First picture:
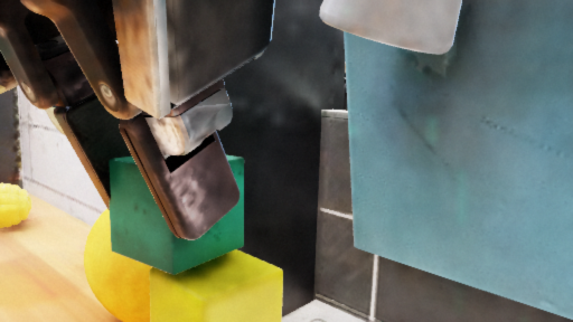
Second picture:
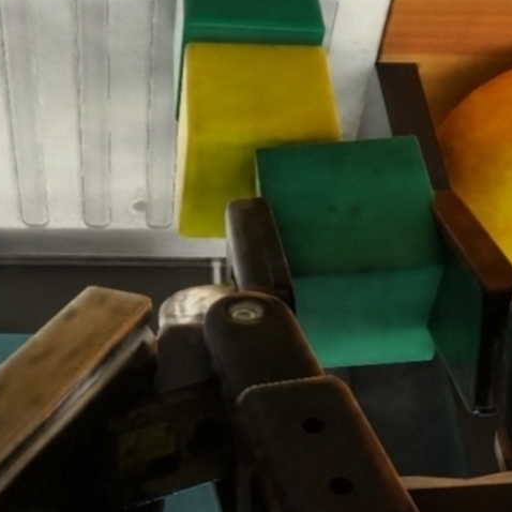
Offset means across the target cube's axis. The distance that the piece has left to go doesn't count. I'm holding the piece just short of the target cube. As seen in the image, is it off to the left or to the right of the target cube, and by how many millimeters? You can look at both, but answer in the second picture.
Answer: To the right, 14.5 mm
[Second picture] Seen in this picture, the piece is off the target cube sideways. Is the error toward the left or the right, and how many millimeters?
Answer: Toward the right, 14.5 mm
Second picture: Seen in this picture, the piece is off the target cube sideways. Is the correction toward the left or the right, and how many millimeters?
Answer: Toward the left, 14.5 mm
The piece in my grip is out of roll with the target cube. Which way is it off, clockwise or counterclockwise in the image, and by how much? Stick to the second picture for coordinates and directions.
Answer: Counterclockwise, by 8°.
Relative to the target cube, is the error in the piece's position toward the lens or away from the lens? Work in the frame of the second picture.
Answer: Toward the lens
